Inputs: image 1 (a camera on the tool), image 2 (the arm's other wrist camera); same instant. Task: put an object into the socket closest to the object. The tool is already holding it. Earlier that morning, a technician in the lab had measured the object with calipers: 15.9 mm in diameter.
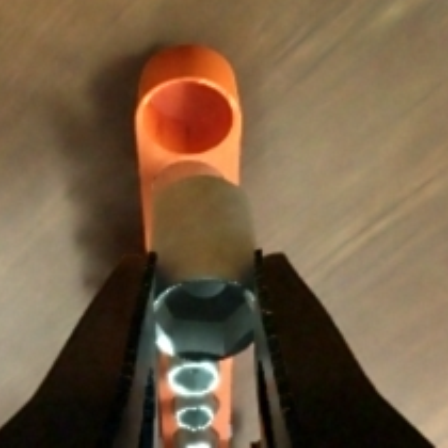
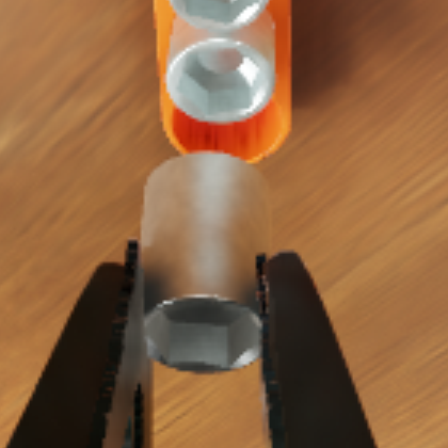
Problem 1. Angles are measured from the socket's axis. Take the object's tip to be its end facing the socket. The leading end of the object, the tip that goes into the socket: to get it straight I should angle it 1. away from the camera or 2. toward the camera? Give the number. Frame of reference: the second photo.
1
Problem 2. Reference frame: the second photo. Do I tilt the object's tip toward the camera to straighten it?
No.
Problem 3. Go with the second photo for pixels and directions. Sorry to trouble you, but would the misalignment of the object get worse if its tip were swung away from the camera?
No
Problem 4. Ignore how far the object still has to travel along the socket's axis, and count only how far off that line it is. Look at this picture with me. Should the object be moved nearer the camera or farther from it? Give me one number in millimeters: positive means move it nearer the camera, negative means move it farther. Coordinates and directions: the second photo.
-4.7 mm
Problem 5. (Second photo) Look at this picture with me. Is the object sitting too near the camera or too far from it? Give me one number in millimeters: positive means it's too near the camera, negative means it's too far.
+4.7 mm
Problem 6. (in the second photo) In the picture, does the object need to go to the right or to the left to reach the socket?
It needs to go to the right.
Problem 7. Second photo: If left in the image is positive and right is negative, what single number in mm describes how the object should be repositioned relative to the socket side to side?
-2.4 mm
